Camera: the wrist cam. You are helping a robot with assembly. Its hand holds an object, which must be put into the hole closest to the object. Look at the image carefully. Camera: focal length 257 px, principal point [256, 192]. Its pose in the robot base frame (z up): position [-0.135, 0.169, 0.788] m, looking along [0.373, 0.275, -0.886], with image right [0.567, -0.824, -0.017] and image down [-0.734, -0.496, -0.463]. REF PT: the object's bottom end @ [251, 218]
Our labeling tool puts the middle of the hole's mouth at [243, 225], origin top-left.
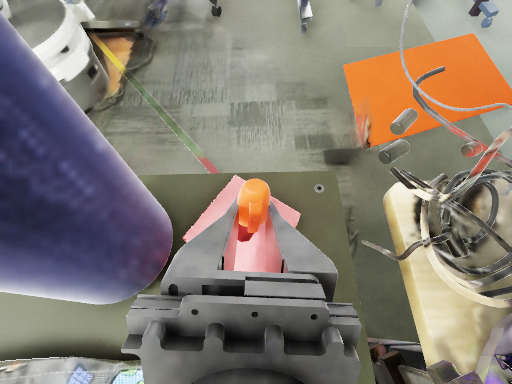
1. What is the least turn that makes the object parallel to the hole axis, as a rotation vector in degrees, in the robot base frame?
[-5, -1, 0]
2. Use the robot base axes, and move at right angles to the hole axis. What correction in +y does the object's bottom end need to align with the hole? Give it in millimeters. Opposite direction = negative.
3.5
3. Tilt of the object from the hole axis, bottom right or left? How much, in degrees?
left, 4.5°
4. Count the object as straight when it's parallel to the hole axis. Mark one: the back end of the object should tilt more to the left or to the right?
left
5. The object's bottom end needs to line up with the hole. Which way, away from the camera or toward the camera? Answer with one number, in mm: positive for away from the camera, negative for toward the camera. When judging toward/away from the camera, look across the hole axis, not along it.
-2.4
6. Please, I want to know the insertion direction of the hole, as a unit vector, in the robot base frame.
[0.00, 0.00, -1.00]
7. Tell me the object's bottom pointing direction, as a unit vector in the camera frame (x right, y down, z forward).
[-0.07, 0.43, 0.90]
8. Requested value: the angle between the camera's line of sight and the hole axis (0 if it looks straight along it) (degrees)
20.5°
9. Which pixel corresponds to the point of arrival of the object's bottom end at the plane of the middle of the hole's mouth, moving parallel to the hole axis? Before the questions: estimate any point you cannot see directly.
[251, 221]
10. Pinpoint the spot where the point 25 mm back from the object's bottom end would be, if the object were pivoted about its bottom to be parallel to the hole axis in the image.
[250, 203]
